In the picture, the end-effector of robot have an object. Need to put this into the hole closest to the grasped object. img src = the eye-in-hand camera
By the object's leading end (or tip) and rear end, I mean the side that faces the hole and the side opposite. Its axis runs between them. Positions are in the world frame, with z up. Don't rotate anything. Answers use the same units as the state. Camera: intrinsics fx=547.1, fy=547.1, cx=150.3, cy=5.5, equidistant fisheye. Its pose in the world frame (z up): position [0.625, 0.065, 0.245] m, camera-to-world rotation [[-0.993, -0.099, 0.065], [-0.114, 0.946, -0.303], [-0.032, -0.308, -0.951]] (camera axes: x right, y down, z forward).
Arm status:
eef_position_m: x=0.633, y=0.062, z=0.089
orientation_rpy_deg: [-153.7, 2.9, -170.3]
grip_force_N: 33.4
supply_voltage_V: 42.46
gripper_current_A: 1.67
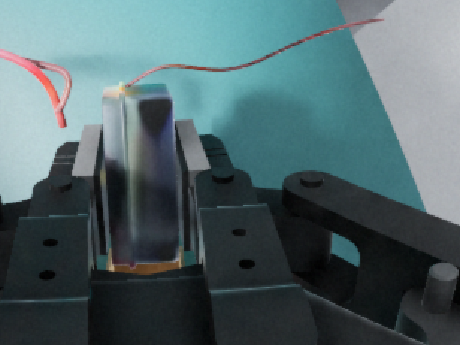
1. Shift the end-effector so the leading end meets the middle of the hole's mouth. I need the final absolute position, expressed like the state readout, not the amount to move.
x=0.632, y=0.069, z=0.080

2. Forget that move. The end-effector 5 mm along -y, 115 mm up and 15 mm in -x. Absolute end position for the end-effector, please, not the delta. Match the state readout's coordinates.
x=0.618, y=0.057, z=0.204
